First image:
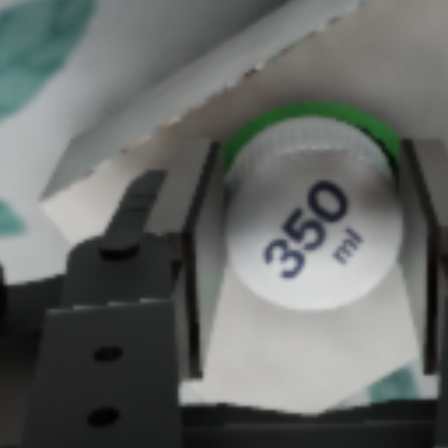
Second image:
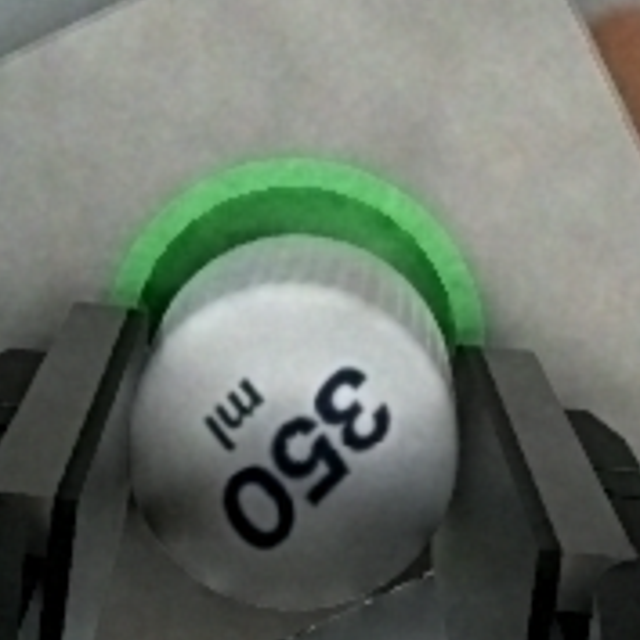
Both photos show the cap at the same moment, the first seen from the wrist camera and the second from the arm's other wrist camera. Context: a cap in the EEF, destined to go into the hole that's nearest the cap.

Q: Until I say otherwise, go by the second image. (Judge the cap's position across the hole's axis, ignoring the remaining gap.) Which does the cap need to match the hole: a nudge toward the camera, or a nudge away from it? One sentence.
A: It needs a nudge toward the camera.
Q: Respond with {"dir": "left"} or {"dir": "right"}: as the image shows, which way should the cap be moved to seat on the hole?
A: {"dir": "left"}
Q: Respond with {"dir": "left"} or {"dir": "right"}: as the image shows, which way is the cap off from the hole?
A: {"dir": "right"}
